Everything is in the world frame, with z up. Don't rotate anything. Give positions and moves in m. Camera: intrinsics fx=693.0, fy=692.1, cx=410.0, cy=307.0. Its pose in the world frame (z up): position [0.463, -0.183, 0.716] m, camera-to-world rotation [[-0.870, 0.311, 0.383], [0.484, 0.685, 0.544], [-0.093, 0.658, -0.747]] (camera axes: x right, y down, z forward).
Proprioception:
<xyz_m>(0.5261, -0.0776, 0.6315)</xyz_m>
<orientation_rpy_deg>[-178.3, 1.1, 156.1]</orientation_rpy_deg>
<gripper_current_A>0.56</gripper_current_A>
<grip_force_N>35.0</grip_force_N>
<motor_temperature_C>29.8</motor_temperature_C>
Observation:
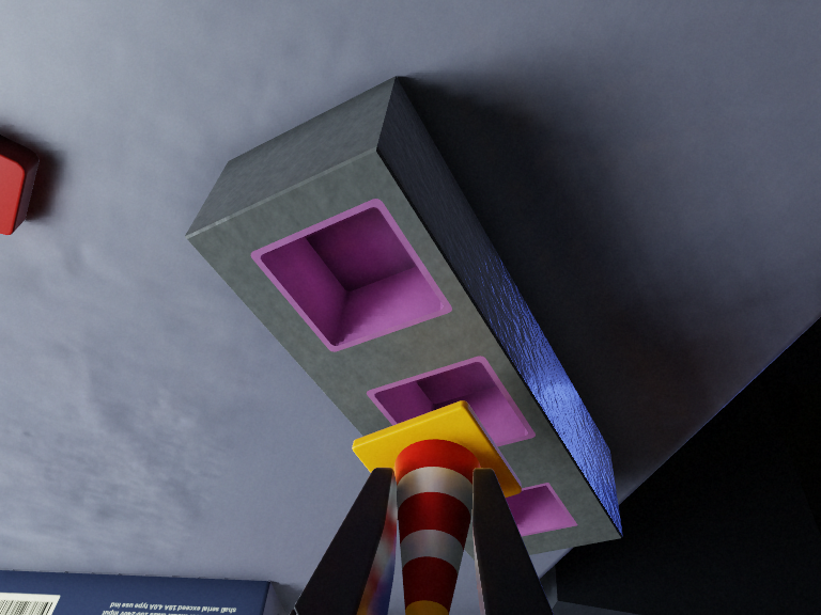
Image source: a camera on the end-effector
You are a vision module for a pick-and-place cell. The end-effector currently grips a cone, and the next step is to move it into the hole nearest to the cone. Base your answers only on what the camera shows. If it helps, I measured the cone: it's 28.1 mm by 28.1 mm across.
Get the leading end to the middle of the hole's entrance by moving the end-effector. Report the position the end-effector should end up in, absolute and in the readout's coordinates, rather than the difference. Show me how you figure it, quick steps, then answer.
Now at (0.5261, -0.0776, 0.6315)
Move by (0.0016, 0.0078, -0.0202)
x: 0.5261 + 0.0016 = 0.5277
y: -0.0776 + 0.0078 = -0.0698
z: 0.6315 - 0.0202 = 0.6113
Final answer: (0.5277, -0.0698, 0.6113)
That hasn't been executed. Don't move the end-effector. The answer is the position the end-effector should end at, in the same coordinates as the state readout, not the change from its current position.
(0.5261, -0.0776, 0.6315)
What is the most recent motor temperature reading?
29.8 C
